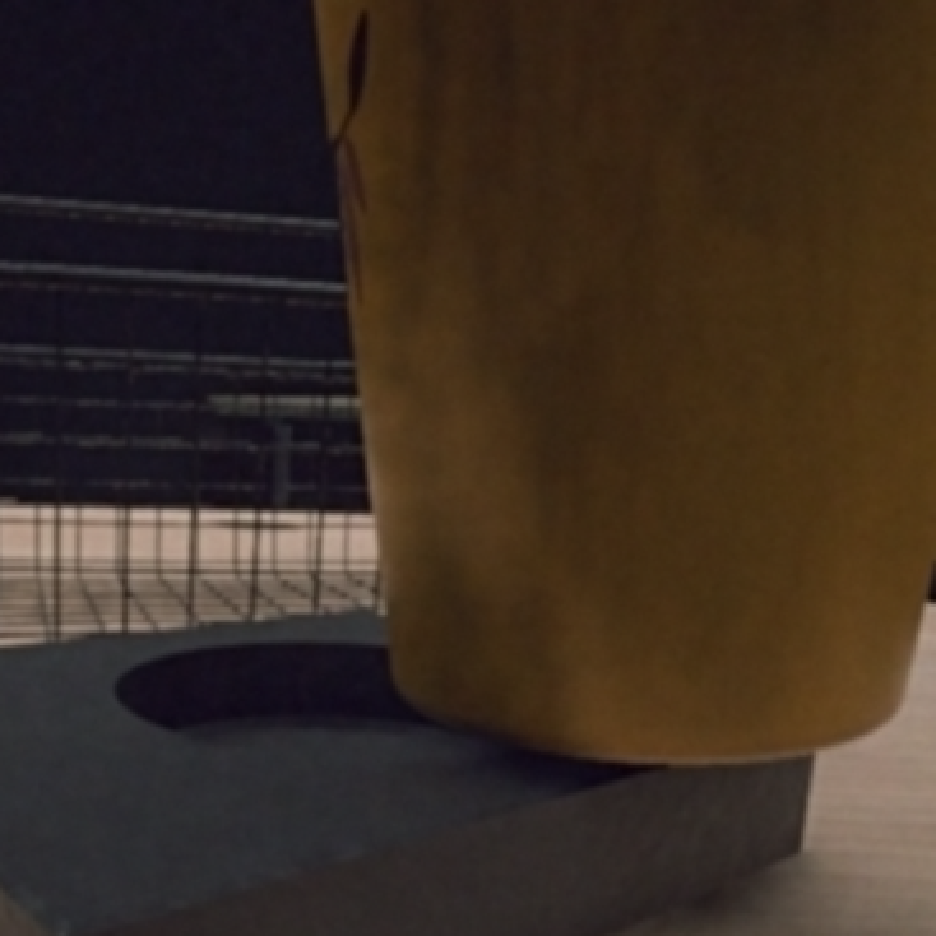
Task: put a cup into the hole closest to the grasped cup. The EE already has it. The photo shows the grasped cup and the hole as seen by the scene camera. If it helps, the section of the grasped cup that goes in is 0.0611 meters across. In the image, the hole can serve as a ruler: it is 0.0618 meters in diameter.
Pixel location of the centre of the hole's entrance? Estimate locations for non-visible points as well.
(343, 688)

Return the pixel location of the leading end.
(629, 692)

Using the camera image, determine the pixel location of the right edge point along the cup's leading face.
(883, 697)

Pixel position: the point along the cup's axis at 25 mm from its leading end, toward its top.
(636, 491)

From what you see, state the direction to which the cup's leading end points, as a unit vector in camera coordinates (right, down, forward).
[0.04, 0.98, 0.21]

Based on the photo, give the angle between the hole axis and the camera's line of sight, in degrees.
76

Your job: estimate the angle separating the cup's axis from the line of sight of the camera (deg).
75

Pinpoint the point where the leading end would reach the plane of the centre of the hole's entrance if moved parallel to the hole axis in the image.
(626, 721)

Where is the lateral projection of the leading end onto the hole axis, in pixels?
(344, 661)

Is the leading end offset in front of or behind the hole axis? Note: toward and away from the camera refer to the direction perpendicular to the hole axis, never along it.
In front

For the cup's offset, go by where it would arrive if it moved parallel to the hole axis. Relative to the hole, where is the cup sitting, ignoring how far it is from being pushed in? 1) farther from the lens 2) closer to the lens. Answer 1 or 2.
2

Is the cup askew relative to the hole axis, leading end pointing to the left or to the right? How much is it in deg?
4° right

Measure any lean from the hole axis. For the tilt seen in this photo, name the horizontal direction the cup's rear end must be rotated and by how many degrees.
Right, 4°

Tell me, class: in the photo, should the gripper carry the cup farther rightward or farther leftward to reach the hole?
It should carry it farther leftward.

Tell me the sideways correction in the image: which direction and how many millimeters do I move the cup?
Left, 36.7 mm

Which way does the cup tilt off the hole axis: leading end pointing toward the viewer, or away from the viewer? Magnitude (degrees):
1° away

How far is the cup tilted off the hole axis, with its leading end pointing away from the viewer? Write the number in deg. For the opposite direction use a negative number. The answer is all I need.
1

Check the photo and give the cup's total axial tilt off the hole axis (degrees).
4
